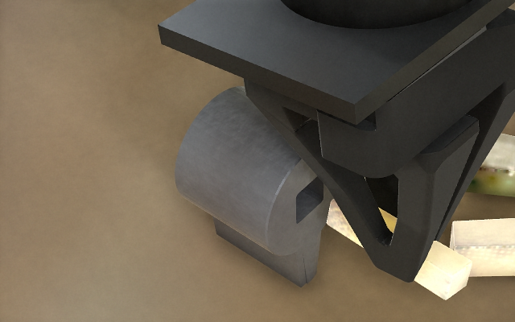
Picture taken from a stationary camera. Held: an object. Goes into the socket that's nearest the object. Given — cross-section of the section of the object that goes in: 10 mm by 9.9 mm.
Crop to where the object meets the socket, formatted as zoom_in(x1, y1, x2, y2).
zoom_in(260, 150, 360, 250)
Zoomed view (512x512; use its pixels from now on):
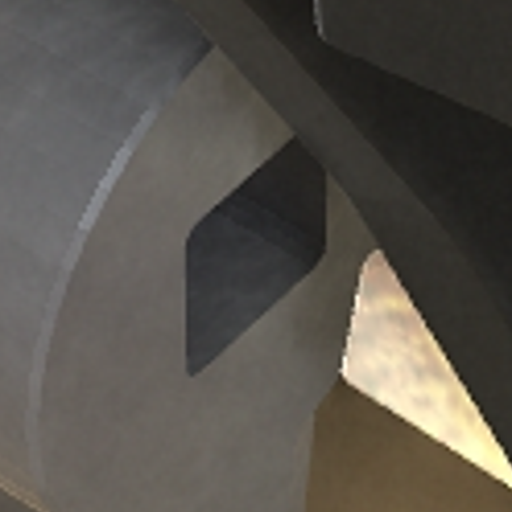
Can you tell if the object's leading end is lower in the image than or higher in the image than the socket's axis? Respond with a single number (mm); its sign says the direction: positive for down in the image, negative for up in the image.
-1.8
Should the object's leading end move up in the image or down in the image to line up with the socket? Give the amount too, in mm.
1.8 mm down
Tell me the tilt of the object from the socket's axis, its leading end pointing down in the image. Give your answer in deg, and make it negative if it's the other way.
-1
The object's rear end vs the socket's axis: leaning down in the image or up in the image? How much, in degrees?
1° down
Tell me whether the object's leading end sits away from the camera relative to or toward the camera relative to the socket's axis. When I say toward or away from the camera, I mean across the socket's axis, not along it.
away
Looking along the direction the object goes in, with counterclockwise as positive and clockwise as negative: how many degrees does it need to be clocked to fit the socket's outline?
13°
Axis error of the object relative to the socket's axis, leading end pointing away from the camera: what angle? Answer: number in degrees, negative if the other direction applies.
-1
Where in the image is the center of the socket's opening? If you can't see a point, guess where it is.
[256, 245]
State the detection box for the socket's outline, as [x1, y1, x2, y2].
[184, 107, 327, 383]
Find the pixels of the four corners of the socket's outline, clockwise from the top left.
[184, 229], [327, 107], [326, 261], [186, 383]
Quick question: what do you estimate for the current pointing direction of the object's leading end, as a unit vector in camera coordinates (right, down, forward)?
[-0.75, -0.46, 0.47]
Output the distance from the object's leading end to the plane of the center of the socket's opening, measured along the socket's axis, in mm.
6.7
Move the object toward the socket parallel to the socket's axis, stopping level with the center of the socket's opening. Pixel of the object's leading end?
[303, 239]
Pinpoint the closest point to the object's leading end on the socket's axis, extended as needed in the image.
[343, 296]
